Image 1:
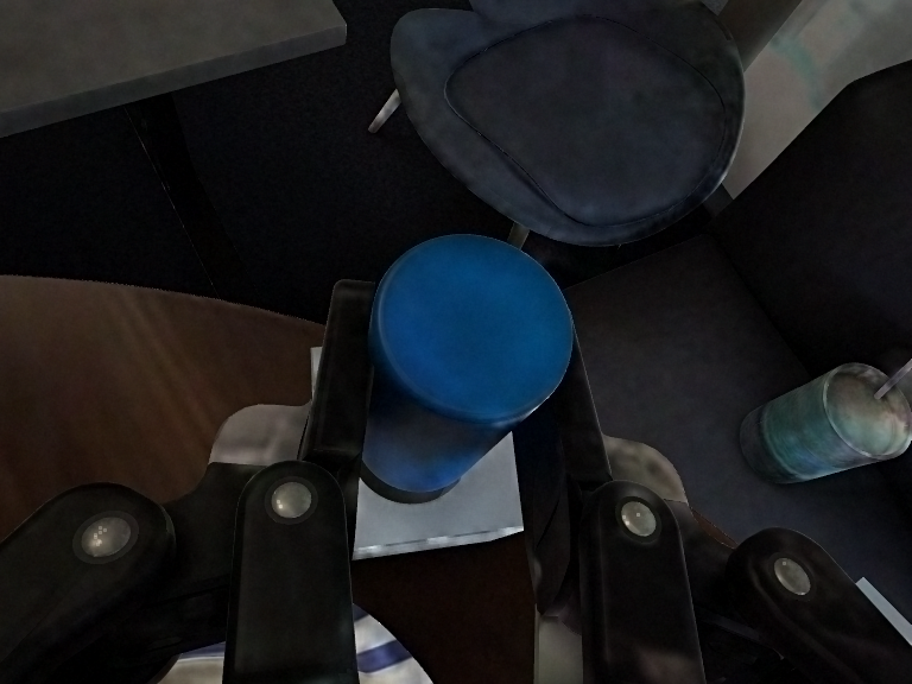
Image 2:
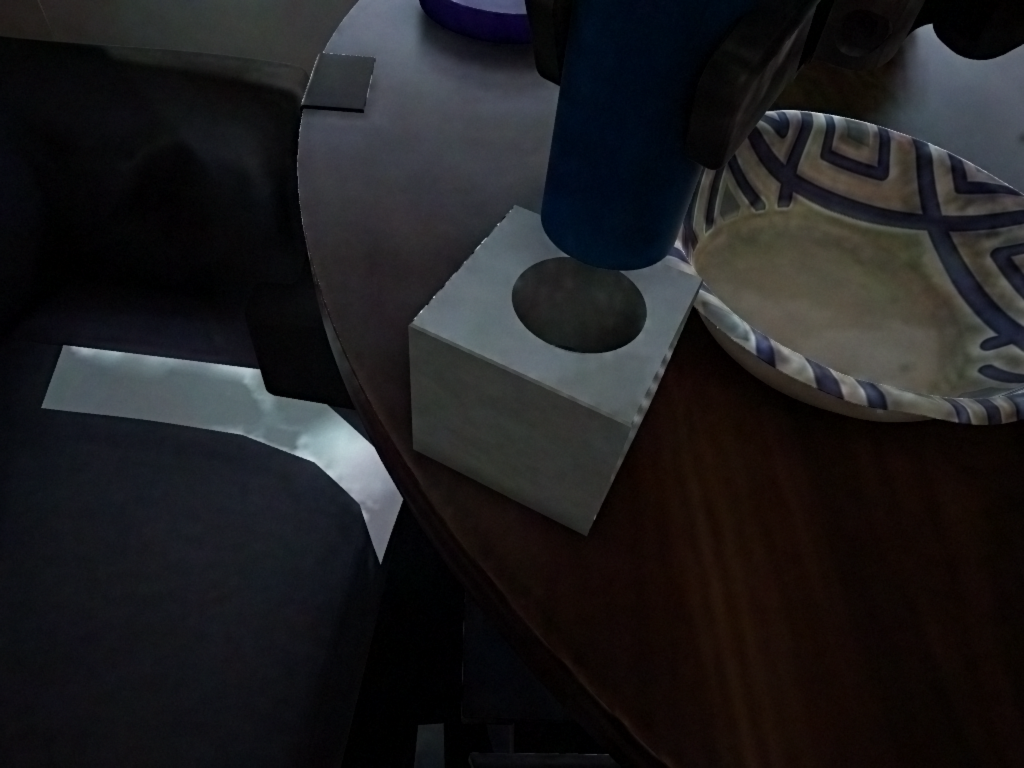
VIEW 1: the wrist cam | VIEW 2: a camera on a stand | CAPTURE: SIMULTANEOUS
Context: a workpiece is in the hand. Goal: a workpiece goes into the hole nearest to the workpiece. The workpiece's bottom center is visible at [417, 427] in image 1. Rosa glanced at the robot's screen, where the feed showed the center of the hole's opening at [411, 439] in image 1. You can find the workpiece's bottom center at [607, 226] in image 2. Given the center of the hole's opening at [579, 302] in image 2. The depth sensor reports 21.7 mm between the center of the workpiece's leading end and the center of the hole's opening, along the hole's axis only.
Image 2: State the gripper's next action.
Shift the workpiece 2.0 mm to the left and 1.5 mm toward the viewer. Then guide it straight in.

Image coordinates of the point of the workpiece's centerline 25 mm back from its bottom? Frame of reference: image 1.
[435, 394]

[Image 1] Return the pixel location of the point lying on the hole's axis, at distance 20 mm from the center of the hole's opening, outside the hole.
[422, 420]

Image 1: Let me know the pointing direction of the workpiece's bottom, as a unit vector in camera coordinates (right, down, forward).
[-0.19, 0.37, 0.91]

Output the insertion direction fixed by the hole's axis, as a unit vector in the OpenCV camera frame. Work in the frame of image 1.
[-0.20, 0.36, 0.91]

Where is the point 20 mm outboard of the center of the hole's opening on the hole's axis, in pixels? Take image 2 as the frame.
[595, 234]

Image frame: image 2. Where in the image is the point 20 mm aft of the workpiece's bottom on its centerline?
[629, 141]

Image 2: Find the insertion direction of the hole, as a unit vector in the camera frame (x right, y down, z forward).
[-0.09, 0.62, 0.78]

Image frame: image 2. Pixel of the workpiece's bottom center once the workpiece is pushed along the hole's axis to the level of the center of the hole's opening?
[588, 299]

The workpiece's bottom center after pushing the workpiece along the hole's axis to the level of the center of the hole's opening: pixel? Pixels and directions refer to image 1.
[405, 447]

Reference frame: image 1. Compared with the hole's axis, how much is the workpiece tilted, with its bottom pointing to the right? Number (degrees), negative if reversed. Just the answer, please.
0
